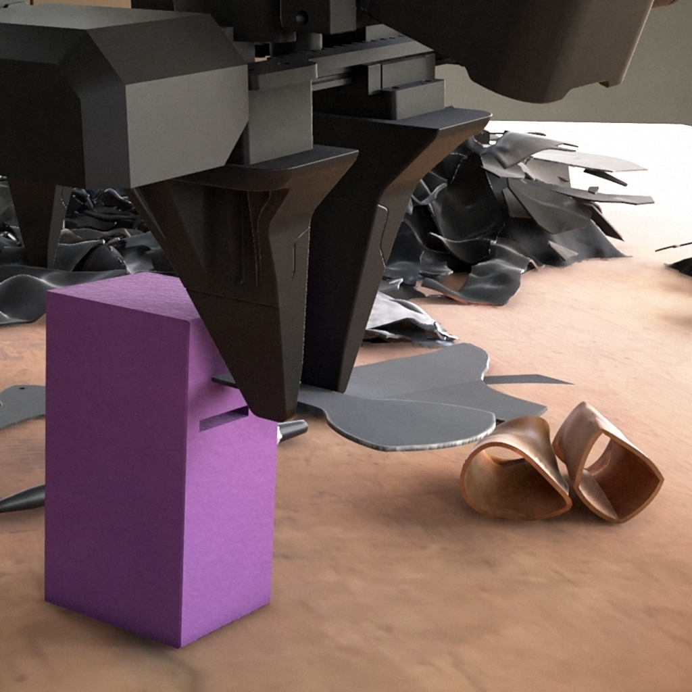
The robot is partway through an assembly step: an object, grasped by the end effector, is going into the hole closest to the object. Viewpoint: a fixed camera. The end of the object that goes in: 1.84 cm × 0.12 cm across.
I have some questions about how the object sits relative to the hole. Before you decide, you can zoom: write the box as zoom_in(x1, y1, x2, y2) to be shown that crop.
zoom_in(150, 240, 540, 630)
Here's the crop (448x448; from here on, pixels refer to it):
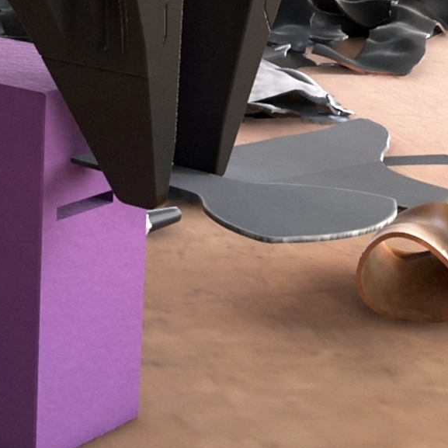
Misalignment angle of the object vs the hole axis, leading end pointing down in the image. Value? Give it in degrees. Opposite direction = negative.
-1
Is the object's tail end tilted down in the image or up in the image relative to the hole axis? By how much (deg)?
Down, 1°
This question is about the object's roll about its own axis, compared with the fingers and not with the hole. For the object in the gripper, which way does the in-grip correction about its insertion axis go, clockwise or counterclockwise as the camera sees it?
counterclockwise
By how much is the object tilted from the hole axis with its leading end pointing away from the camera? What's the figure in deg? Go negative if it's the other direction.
+2
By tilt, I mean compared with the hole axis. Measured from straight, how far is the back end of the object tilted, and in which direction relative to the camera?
2°, toward the camera
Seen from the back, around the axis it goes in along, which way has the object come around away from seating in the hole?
Clockwise
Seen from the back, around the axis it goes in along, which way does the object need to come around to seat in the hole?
Counterclockwise
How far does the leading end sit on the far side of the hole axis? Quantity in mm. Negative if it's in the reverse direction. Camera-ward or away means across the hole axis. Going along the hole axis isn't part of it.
-3.7
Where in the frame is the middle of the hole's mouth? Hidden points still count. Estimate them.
(85, 204)
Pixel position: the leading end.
(90, 155)
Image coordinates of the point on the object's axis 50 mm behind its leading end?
(275, 204)
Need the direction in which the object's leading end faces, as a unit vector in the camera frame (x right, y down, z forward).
[-0.81, -0.19, 0.56]
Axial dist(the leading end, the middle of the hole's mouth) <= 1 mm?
Yes
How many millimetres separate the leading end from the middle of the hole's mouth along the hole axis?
0.7 mm
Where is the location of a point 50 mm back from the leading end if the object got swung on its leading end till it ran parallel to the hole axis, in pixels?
(280, 199)
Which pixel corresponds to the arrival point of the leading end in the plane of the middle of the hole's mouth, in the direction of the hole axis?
(87, 155)
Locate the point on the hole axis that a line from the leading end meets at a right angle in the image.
(88, 205)
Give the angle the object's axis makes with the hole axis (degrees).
2°
